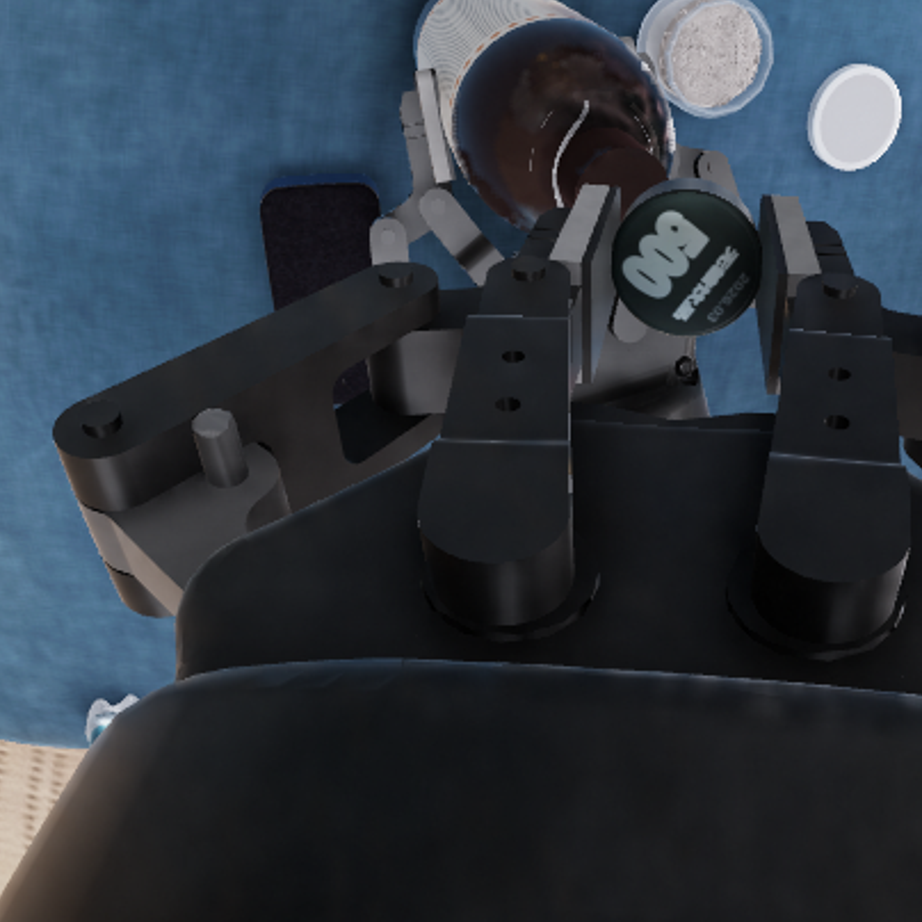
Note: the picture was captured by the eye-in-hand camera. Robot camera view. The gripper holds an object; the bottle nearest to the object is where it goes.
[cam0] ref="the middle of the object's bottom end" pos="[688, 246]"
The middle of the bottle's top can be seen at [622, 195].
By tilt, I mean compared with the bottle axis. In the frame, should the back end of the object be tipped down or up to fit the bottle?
down
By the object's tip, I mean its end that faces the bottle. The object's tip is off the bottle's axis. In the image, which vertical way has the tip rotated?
Down
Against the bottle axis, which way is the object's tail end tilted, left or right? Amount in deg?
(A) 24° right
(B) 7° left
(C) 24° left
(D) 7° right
C
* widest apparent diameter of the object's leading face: 141 px
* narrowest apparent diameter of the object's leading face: 135 px
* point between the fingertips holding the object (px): [687, 251]
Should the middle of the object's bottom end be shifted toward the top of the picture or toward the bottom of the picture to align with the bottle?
down
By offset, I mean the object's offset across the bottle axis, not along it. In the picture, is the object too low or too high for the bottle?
It's too high in the picture.
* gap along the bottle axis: 37.4 mm
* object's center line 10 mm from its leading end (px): [687, 258]
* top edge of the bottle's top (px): [621, 147]
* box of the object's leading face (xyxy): [618, 177, 758, 313]
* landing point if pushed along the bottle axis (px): [624, 183]
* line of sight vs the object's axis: 13°
